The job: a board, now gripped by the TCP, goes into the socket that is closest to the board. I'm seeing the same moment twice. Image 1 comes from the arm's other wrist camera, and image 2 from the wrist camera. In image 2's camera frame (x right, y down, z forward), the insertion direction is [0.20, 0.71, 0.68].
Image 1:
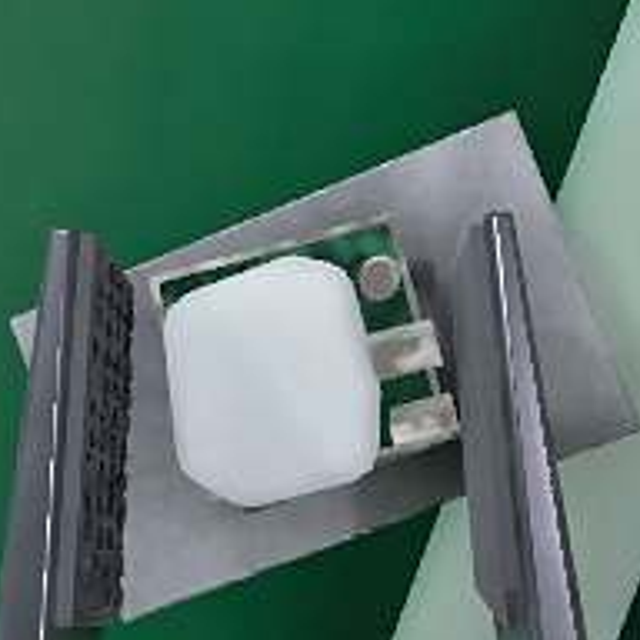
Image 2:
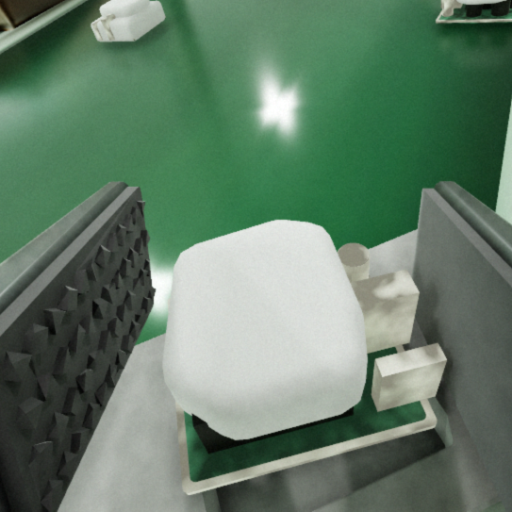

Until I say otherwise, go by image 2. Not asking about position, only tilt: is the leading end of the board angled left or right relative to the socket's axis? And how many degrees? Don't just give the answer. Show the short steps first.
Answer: Leading end at (290, 356)
20 mm back along its center line: (280, 291)
If it were straight, that would be at (266, 286)
The difference has a component of 11.7 px right
At about 6.47 px/mm, that's 11.7 / 6.47 = 1.8 mm
Its tail end leans asin(1.8 / 20) = 5° that way, so its leading end points left
Answer: Left, 5 degrees
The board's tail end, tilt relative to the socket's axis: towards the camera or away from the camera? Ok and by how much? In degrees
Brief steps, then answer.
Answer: Leading end at (290, 356)
20 mm back along its center line: (280, 291)
If it were straight, that would be at (266, 286)
The difference has a component of 8.0 px towards the camera
At about 4.81 px/mm, that's 8.0 / 4.81 = 1.7 mm
Its tail end leans asin(1.7 / 20) = 5° that way, so its leading end points away from the camera
Answer: Towards, 5 degrees
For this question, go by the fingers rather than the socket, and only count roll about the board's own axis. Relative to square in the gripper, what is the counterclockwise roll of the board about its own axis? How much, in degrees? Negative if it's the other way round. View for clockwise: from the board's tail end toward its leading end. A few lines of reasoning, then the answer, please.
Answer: Across its leading end, its midline runs from (176, 385) to (400, 328)
Square in the fingers, that would run from (177, 361) to (407, 351)
So it's rolled about 13° counterclockwise
Answer: 13
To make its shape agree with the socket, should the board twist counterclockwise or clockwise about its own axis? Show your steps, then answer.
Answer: Across its leading end, its midline runs from (176, 385) to (400, 328)
Matched to the socket, that would run from (178, 399) to (393, 317)
So it's rolled about 7° clockwise
Answer: Counterclockwise
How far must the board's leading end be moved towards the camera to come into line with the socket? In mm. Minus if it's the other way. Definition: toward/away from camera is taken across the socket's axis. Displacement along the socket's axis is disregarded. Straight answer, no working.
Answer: 2.9
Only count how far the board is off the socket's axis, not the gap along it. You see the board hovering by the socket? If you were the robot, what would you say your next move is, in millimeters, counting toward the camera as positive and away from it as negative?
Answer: +2.9 mm
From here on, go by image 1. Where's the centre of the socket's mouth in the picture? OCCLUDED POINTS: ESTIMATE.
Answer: (318, 366)
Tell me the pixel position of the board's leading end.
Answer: (306, 355)
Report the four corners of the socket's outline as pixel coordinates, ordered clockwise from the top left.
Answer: (163, 306), (393, 212), (479, 428), (244, 517)
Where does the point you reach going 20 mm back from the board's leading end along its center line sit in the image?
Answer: (291, 380)
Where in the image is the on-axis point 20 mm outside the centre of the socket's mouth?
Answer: (291, 384)
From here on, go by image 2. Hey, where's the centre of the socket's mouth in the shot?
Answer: (299, 394)
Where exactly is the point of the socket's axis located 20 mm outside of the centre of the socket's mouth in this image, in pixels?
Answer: (278, 333)
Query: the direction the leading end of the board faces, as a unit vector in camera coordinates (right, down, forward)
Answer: [0.09, 0.68, 0.73]
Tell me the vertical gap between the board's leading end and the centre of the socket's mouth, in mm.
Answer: 8.6 mm
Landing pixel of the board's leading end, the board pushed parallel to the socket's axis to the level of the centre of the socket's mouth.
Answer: (298, 380)
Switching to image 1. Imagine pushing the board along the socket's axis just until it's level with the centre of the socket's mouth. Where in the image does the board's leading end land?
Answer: (317, 349)
